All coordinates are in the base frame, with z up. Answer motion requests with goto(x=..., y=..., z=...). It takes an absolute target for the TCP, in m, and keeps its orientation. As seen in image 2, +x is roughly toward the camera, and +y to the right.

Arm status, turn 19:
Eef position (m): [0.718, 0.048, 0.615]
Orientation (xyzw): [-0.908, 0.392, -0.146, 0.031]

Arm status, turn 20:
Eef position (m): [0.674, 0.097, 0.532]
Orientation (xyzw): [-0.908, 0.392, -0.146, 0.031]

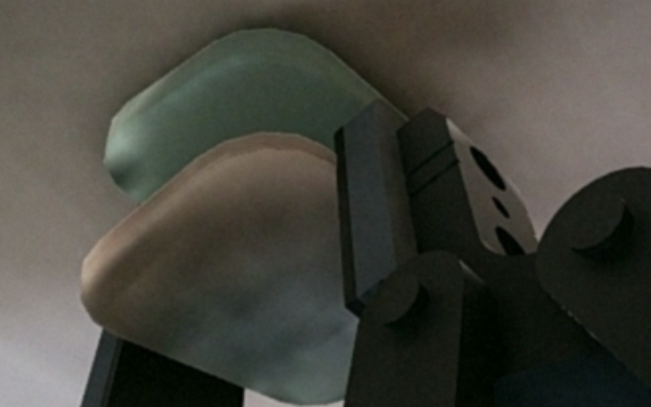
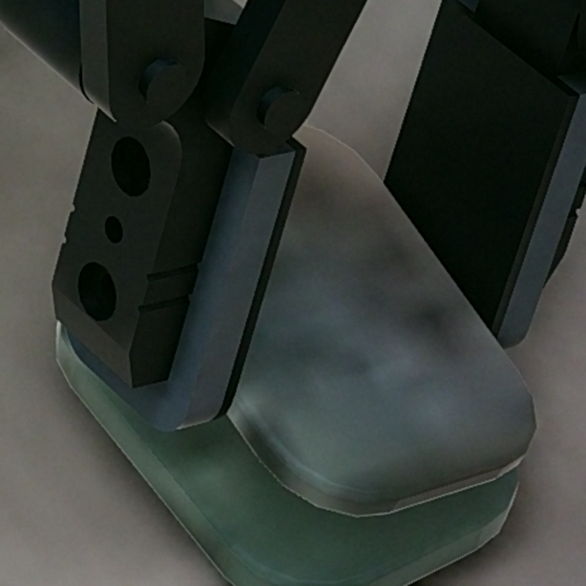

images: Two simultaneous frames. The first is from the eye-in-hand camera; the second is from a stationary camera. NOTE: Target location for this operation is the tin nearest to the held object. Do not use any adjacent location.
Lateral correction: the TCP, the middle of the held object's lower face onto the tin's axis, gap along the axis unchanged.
goto(x=0.673, y=0.097, z=0.532)
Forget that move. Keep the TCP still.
goto(x=0.674, y=0.097, z=0.532)
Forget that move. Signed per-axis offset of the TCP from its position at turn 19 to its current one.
[-0.044, 0.049, -0.083]
